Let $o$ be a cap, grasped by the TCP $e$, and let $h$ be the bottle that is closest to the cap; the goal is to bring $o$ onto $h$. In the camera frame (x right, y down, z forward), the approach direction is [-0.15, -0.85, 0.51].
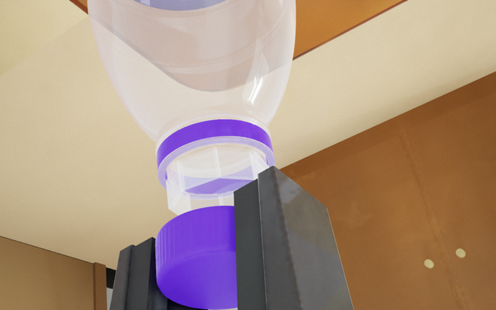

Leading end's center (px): (219,241)
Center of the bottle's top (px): (221,201)
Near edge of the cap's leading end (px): (215,205)
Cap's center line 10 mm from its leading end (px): (221,276)
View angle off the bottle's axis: 63 degrees

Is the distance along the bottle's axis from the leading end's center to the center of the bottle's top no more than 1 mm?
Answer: No
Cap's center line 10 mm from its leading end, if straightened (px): (225,278)
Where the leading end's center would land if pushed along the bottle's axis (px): (215,210)

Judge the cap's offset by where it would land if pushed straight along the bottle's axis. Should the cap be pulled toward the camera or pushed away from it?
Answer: pulled

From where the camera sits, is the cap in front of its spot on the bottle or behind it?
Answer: behind

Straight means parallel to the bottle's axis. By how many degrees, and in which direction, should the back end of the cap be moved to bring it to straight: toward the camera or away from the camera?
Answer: 8°, away from the camera

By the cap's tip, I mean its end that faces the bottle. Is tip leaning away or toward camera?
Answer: away

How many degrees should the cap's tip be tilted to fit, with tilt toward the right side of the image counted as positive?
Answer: -4°

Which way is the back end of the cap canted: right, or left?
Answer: It's canted left.

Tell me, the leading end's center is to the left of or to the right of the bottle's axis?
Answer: Left

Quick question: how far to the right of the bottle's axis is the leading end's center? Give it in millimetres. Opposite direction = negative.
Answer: -1.9
